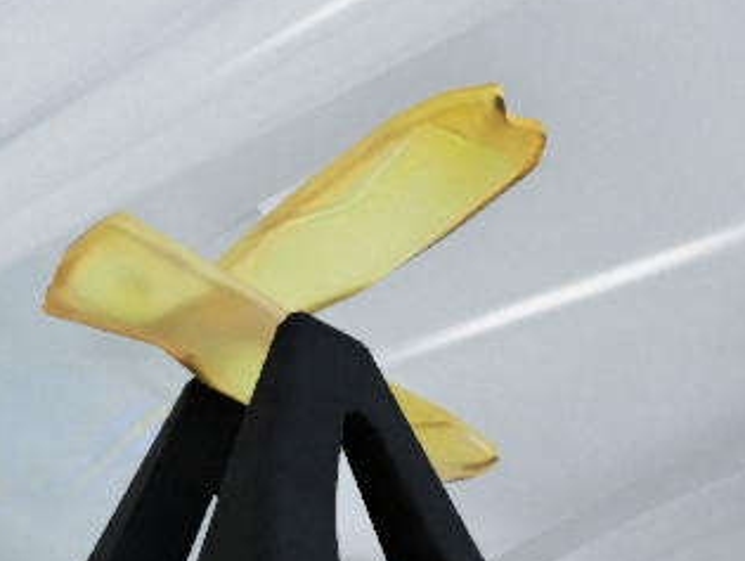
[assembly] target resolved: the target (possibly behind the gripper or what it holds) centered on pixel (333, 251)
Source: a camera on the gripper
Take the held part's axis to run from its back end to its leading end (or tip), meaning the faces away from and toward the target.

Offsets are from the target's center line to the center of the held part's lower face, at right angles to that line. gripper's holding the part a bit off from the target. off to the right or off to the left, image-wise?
to the left
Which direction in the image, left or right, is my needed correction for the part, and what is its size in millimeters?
Right, 5.7 mm
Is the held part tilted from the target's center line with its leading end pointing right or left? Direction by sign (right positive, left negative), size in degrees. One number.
-1
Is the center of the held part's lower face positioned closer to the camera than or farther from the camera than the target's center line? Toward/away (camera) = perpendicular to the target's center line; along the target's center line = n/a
farther
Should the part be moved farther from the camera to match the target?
No
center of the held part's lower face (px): x=294, y=374
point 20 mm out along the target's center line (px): x=334, y=352
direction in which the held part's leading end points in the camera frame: [0.03, -0.70, 0.71]
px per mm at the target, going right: 6.2
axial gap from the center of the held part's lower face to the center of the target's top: 22.1 mm
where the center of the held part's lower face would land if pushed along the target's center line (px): x=297, y=261
